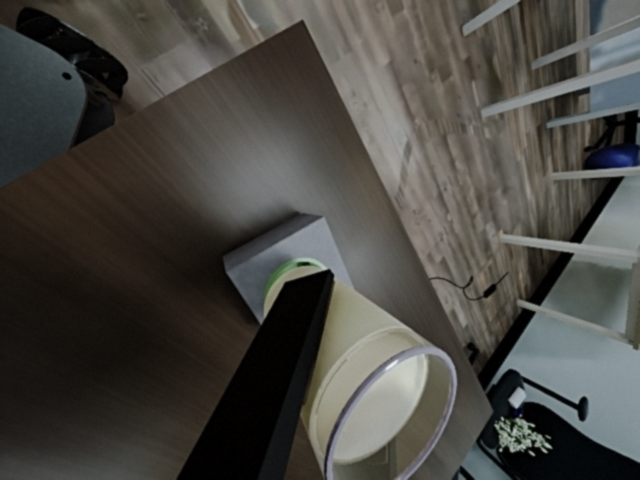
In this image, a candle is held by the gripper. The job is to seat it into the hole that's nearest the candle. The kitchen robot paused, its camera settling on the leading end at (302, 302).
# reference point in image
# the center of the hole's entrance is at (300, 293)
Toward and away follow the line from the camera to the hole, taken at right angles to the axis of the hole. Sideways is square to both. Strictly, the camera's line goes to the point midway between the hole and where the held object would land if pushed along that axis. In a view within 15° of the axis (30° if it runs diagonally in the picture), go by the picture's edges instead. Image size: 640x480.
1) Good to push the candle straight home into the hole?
Not yet. Move the candle 3 mm right and 13 mm to the far side. Then slide it straight in.
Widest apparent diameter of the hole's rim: 67 px
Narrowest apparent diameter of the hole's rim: 55 px
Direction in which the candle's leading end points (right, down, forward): [-0.43, -0.19, 0.89]
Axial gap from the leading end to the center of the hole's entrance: 30 mm
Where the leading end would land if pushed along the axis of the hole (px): (287, 285)
